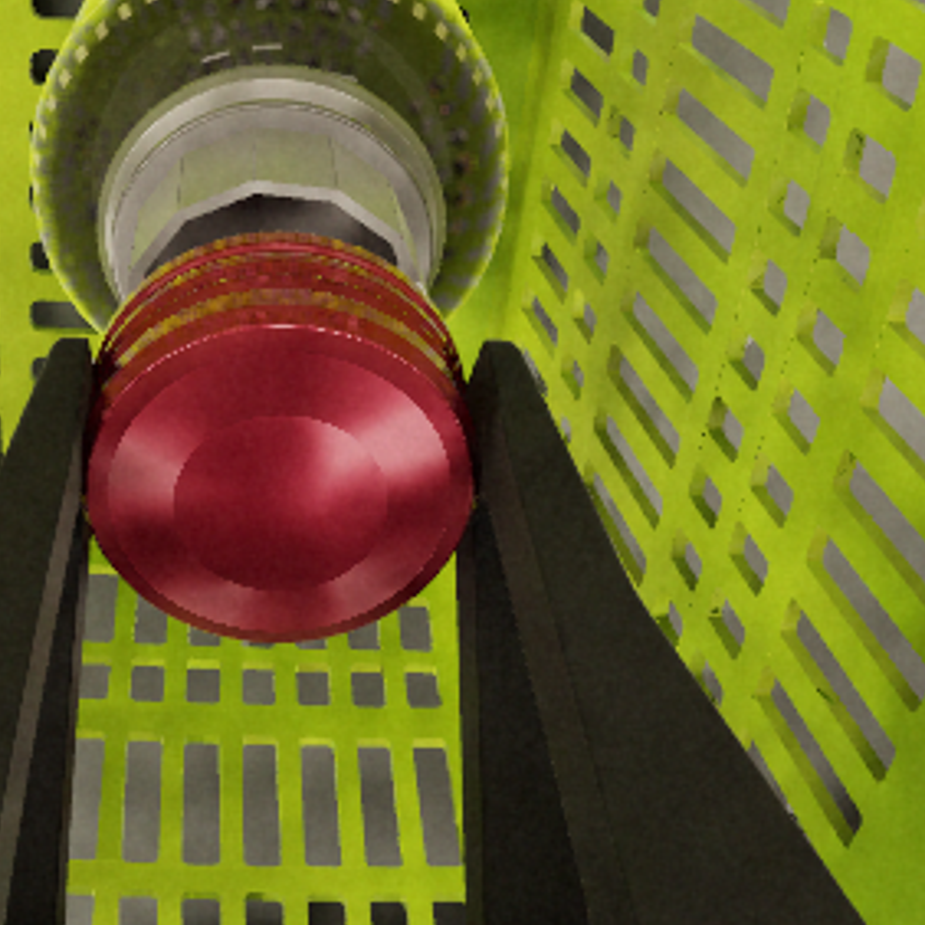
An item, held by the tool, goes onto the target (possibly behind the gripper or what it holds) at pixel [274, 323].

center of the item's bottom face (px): (276, 394)
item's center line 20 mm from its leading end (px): (281, 506)
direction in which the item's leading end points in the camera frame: [-0.11, -0.54, 0.84]
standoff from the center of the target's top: 0.7 cm
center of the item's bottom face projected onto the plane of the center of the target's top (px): (274, 360)
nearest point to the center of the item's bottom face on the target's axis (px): (276, 356)
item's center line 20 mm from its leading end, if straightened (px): (281, 505)

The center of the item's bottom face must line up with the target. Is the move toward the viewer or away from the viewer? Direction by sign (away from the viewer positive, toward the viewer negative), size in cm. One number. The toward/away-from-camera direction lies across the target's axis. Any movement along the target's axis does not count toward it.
-0.5

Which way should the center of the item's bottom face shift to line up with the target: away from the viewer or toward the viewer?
toward
